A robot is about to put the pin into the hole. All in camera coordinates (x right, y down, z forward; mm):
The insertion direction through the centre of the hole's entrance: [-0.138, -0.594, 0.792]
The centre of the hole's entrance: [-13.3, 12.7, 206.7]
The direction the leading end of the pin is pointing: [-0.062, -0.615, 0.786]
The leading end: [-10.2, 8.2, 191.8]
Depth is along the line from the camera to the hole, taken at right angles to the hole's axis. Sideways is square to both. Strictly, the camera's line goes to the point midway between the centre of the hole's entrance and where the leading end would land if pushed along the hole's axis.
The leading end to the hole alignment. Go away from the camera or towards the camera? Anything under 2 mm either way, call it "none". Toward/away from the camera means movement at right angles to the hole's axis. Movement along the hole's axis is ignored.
away
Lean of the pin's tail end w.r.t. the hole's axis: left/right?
left
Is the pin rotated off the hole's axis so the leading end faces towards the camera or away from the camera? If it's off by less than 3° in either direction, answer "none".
none
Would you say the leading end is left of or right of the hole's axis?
right
